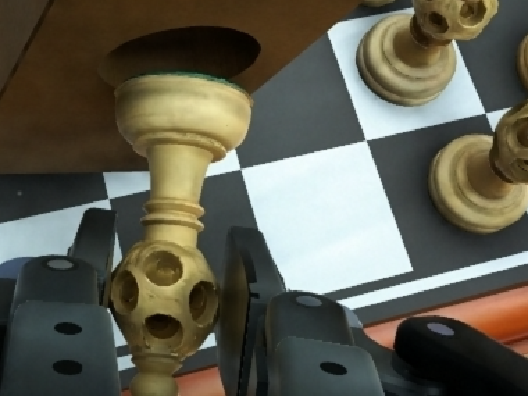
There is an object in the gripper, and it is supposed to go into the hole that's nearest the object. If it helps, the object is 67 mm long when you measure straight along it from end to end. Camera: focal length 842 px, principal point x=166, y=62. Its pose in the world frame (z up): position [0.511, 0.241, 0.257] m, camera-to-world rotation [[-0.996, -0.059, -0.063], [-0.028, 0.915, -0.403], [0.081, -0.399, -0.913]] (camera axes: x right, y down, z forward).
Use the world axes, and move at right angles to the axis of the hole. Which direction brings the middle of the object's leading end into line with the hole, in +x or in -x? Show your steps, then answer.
Move right ≈ 0.1 mm, along [-0.98, -0.15, 0.15]
Move away from the camera ≈ -8.8 mm, along [-0.15, -0.02, -0.99]
x: 0.1 × -0.98 + -8.8 × -0.15 = 1.2 mm
So: +x

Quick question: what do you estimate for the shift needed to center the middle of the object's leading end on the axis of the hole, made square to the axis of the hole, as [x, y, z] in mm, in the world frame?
[1.2, 0.2, 8.8]

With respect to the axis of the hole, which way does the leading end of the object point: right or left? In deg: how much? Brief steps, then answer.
Leading end at x=184, y=95
50 mm back along its center line: x=162, y=342
If it were straight, that would be at x=220, y=341
The difference has a component of 57.4 px left
At about 5.3 px/mm, that's 57.4 / 5.3 = 10.8 mm
Its tail end leans asin(10.8 / 50) = 12° that way, so its leading end points right
So: Right, 12°

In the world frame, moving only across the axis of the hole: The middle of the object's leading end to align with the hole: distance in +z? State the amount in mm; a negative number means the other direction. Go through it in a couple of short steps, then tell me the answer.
Move right ≈ 0.1 mm, along [-0.98, -0.15, 0.15]
Move away from the camera ≈ -8.8 mm, along [-0.15, -0.02, -0.99]
z: 0.1 × 0.15 + -8.8 × -0.99 = 8.7 mm
So: 8.7

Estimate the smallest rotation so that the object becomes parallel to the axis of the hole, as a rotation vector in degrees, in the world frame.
[2, 0, 12]

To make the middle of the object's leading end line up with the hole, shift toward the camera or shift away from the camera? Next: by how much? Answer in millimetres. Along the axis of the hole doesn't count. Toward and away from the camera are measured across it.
Toward, 8.8 mm

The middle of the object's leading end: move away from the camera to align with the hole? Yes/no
No

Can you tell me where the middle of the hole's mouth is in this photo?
x=180, y=62

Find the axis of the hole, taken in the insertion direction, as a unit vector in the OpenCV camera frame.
[-0.13, -0.91, 0.39]

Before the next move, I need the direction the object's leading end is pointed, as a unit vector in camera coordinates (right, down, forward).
[0.09, -0.92, 0.38]

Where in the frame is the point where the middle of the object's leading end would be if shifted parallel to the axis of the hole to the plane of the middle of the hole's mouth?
x=181, y=78

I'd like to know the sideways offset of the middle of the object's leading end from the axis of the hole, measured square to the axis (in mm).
8.8 mm
